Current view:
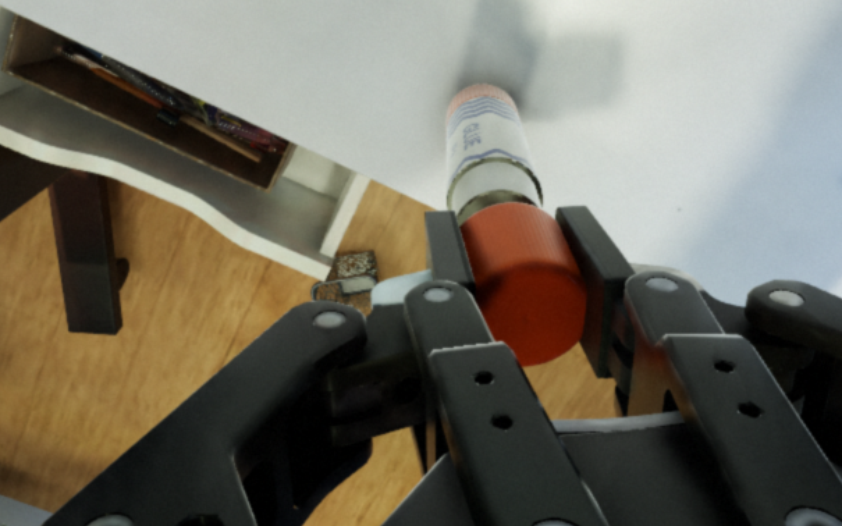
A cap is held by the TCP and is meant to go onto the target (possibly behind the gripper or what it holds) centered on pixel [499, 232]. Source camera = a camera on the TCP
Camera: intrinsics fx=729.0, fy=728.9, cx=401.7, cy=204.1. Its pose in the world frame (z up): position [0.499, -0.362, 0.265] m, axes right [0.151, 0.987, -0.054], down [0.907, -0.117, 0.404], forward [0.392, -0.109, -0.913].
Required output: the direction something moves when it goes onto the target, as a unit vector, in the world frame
[0.00, 0.00, -1.00]

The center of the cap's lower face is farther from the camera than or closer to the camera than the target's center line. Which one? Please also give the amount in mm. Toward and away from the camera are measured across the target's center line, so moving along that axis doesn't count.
closer, 2.8 mm

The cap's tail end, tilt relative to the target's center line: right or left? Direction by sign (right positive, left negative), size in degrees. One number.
5

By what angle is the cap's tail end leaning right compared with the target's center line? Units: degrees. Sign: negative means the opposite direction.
5

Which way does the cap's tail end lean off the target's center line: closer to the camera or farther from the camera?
farther

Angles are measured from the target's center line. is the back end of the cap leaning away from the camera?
yes

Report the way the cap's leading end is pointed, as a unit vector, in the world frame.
[-0.10, -0.09, -0.99]

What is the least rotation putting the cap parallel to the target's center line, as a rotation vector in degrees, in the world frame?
[5, -6, 0]
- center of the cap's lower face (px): (506, 253)
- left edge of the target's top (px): (453, 239)
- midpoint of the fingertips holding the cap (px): (504, 249)
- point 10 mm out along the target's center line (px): (502, 250)
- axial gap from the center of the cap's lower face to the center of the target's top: 17.0 mm
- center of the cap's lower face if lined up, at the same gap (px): (504, 264)
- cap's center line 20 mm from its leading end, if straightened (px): (514, 298)
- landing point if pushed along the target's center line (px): (501, 221)
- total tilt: 8°
